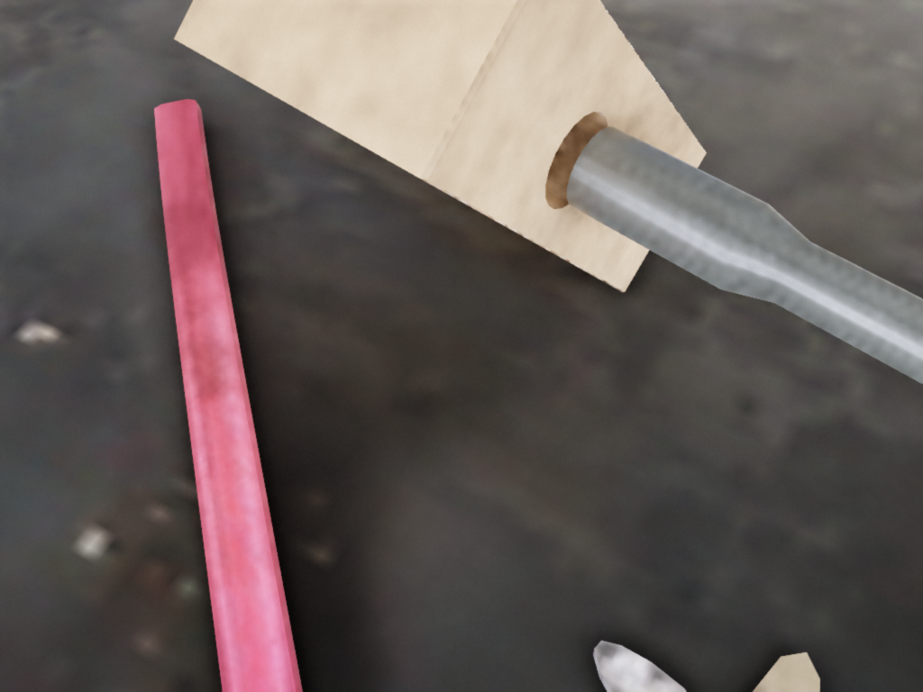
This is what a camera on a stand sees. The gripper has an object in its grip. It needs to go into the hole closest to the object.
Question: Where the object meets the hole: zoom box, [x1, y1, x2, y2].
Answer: [430, 0, 910, 480]
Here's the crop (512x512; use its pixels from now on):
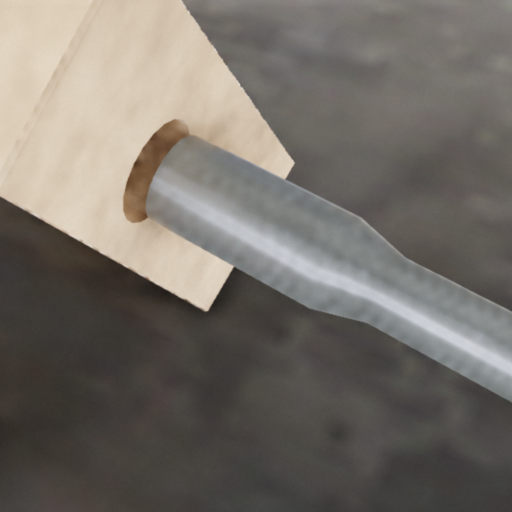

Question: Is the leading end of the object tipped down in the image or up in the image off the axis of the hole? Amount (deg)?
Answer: Up, 1°

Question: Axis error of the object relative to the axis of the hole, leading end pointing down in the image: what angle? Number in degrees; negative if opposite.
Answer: -1

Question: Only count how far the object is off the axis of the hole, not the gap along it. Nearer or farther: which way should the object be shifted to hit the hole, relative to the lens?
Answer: Nearer

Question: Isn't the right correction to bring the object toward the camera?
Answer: Yes
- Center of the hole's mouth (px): (157, 172)
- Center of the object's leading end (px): (174, 178)
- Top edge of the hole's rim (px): (183, 120)
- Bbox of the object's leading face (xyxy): [145, 135, 201, 221]
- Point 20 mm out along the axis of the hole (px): (270, 230)
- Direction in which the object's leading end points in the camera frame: [-0.76, -0.51, 0.42]
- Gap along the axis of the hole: 1.6 mm
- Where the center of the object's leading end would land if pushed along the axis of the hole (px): (165, 174)
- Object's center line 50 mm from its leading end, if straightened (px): (483, 336)
